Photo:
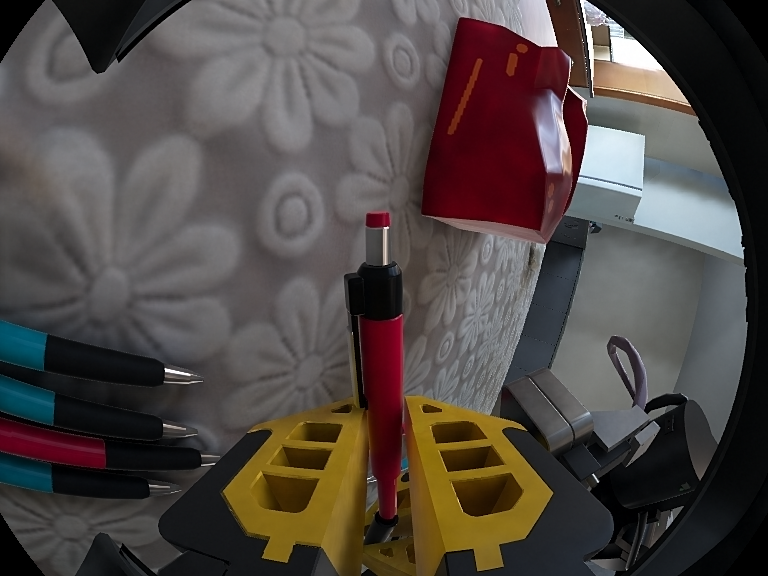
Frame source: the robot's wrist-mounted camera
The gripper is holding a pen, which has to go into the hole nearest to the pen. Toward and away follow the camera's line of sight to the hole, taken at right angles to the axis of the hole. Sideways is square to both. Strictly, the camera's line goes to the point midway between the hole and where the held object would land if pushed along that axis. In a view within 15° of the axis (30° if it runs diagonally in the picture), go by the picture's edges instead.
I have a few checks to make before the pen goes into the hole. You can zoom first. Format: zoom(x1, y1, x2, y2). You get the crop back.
zoom(340, 460, 440, 560)
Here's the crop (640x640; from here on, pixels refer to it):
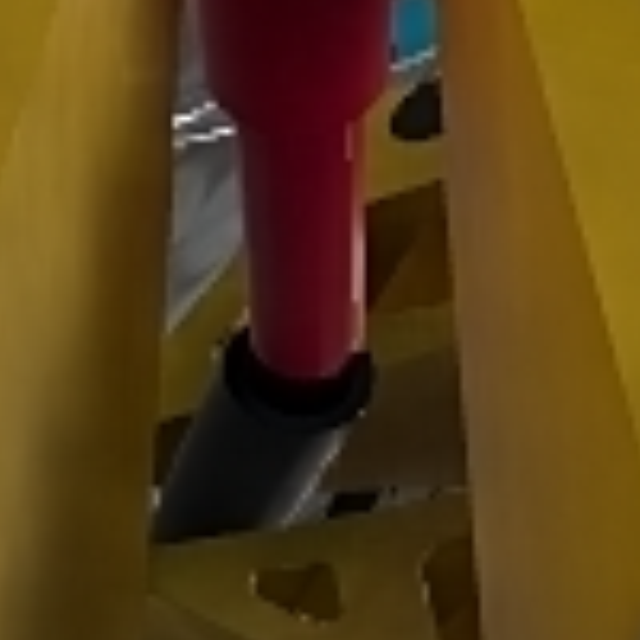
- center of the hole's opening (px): (298, 370)
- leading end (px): (306, 334)
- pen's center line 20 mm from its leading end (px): (300, 195)
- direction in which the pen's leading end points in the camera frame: [0.03, 0.93, 0.36]
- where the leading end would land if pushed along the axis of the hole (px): (300, 345)
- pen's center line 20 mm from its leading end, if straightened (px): (376, 197)

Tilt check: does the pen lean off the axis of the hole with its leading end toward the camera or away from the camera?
away

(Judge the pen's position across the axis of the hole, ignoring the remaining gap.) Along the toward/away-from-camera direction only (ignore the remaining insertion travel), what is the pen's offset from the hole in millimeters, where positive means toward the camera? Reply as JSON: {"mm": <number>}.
{"mm": -2.0}

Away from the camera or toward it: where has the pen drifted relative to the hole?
Away from it

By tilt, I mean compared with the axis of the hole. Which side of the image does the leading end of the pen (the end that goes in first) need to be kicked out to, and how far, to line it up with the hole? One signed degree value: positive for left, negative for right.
12°

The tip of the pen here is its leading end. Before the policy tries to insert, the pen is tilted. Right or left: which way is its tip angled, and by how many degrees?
Right, 12 degrees
